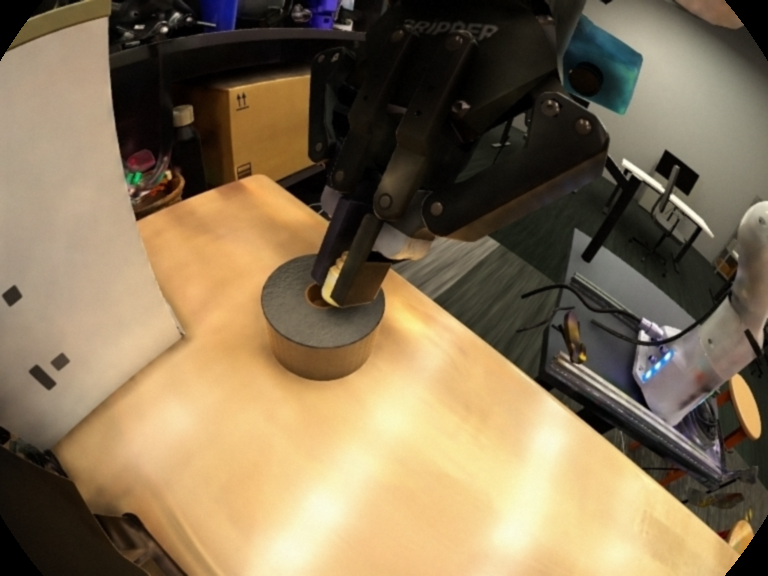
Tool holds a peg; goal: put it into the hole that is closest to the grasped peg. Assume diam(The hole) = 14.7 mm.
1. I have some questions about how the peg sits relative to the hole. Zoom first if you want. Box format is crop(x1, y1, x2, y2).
crop(290, 250, 400, 360)
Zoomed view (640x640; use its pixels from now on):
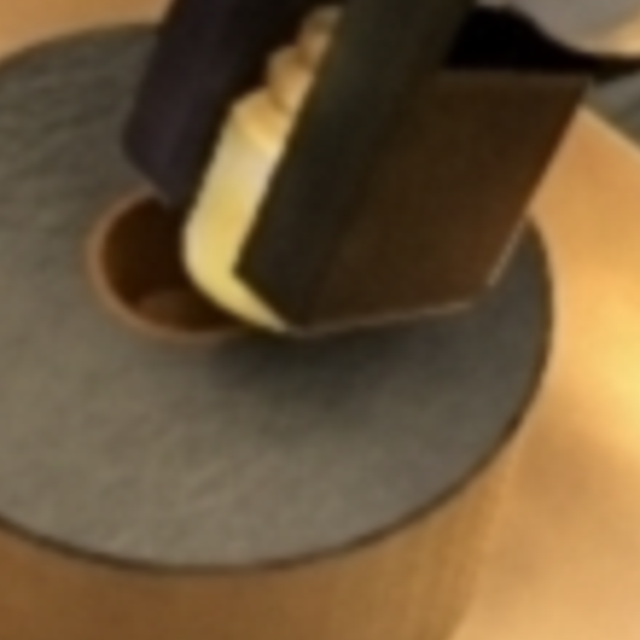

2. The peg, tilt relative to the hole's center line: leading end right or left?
left

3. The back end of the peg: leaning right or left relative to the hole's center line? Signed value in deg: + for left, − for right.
-14

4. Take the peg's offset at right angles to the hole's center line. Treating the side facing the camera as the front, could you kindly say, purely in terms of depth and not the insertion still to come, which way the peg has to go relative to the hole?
Toward the back

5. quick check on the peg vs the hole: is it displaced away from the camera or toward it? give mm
toward the camera, 6.0 mm

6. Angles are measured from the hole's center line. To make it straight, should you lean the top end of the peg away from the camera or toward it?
toward

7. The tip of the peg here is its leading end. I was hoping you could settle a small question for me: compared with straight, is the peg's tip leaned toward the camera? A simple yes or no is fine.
Yes

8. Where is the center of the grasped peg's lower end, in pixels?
(267, 281)

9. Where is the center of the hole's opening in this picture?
(195, 257)

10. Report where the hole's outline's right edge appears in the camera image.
(289, 265)

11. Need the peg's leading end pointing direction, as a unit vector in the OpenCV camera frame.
[-0.39, 0.82, 0.41]

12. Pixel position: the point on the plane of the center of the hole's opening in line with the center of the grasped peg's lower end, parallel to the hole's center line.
(262, 323)
